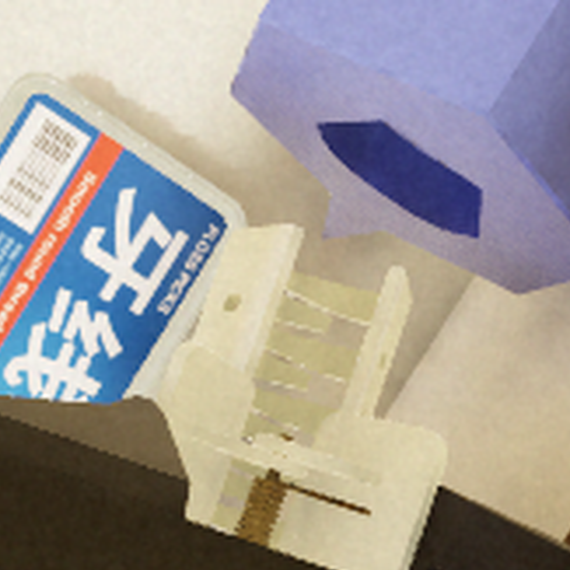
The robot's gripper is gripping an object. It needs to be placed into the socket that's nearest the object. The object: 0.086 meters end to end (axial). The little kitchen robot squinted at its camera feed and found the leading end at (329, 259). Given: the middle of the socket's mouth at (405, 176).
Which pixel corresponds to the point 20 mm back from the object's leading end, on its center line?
(289, 373)
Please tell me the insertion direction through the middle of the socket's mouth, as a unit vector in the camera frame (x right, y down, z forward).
[0.53, -0.85, -0.01]
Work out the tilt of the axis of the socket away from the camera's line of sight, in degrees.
72
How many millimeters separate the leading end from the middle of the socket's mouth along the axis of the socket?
20.6 mm
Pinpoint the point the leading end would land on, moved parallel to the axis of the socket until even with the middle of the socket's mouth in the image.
(395, 153)
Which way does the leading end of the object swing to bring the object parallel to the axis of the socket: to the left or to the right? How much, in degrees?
13° right
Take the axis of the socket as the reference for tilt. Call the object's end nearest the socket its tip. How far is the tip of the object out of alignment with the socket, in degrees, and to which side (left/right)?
13 degrees, left
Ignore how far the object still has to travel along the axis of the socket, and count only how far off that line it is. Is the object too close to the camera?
Yes.
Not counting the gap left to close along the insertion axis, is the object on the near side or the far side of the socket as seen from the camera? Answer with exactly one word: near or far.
near
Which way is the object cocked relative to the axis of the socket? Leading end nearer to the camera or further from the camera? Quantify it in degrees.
1° further
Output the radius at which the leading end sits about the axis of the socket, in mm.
7.6
